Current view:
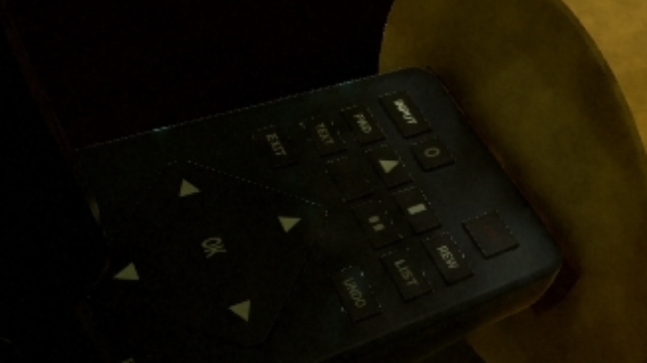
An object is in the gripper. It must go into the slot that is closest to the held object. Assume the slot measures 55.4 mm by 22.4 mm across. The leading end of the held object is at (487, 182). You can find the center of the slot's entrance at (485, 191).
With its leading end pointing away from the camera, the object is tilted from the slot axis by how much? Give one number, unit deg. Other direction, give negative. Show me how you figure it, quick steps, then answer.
If it were straight, the object would be seen about 59° from end-on
It's seen about 62° from end-on
Its back end leans 62 - 59 = 3° further from the camera, so its leading end points nearer to the camera
Final answer: -3
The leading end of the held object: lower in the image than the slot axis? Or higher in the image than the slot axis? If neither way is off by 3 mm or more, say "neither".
neither
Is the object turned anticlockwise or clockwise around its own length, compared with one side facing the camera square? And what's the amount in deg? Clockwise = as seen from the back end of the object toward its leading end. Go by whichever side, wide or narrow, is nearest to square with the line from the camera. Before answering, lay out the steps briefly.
Across its leading end, its midline runs from (428, 99) to (556, 280)
Square to the camera, that would run from (446, 64) to (528, 299)
So it's rolled about 32° anticlockwise
Final answer: Anticlockwise, 32°
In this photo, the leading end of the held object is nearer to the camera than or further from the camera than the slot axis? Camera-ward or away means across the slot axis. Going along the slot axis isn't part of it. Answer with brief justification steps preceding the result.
Leading end at (487, 182), slot at (485, 191)
Gap along the axis ≈ 1.5 mm
Pushed straight in, it lands at (493, 180)
Its miss has a component of 11.3 px nearer to the camera
Scale that way ≈ 2.58 px/mm
Offset = 11.3 / 2.58 = 4.4 mm
Final answer: Nearer
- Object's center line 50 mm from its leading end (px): (231, 271)
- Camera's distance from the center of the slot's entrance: 14.4 cm
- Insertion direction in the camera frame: [0.82, -0.29, 0.50]
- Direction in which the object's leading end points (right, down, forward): [0.84, -0.31, 0.45]
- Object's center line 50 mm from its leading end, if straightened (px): (232, 268)
